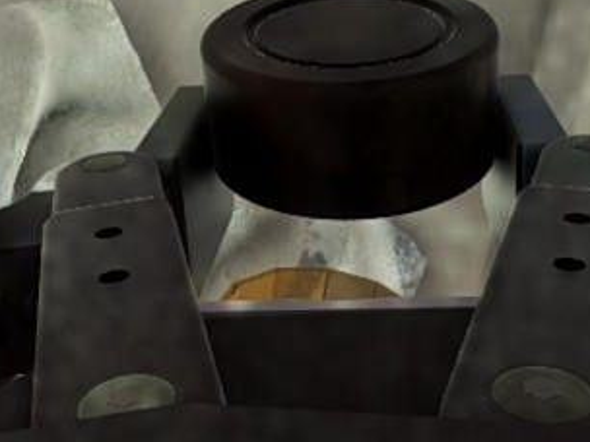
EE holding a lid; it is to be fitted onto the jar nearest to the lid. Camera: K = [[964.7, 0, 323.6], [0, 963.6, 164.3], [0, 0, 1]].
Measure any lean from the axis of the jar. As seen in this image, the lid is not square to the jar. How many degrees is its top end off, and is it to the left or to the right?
10 degrees, to the left
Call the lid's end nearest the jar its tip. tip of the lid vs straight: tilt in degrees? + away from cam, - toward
+4°
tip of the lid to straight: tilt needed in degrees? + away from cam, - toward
-4°
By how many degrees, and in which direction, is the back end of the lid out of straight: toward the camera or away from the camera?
4°, toward the camera
